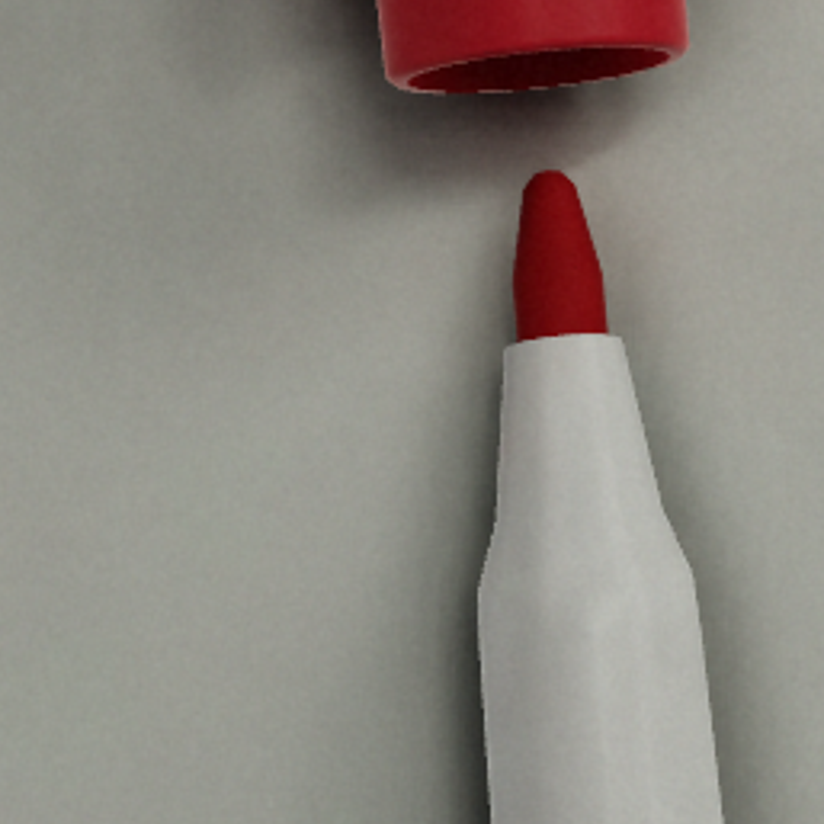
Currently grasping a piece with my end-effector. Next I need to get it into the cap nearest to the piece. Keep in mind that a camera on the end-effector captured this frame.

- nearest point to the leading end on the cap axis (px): [547, 154]
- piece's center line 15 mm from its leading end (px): [584, 571]
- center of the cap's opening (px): [538, 70]
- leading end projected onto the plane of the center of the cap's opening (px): [539, 89]
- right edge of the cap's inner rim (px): [670, 56]
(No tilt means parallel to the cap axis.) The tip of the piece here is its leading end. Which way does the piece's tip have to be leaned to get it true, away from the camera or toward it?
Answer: Toward
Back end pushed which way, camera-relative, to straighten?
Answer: Away from the camera.
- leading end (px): [547, 170]
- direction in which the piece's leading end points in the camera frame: [-0.08, -0.97, 0.22]
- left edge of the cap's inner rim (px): [406, 83]
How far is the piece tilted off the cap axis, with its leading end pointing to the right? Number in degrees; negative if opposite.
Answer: 0.5
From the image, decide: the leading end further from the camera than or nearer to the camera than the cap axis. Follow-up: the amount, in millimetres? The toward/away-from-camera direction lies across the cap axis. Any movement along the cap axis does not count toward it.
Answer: further, 5.6 mm
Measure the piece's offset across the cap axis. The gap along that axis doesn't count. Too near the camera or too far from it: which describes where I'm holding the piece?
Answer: Too far from it.
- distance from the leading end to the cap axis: 5.6 mm
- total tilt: 6.9°
